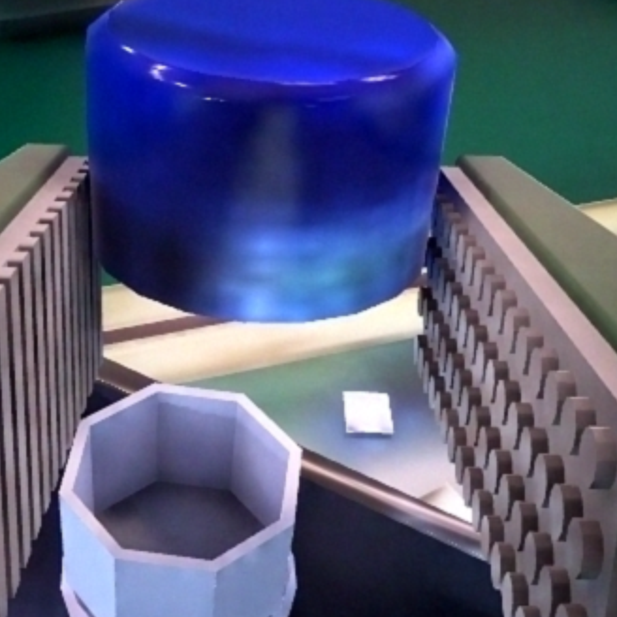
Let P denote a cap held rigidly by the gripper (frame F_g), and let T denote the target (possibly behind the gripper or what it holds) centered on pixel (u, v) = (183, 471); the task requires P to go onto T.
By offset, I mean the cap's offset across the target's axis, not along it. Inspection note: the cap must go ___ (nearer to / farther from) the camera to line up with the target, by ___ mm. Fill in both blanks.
Nearer to, 7.2 mm

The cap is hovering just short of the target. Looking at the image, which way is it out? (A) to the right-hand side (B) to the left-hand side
A

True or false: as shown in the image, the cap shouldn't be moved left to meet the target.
False

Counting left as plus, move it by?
6.4 mm

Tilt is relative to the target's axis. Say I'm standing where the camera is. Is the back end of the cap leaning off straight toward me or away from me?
Away

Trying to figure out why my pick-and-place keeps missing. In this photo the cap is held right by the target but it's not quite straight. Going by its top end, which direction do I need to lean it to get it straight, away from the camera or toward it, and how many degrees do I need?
Toward the camera, 11.9°
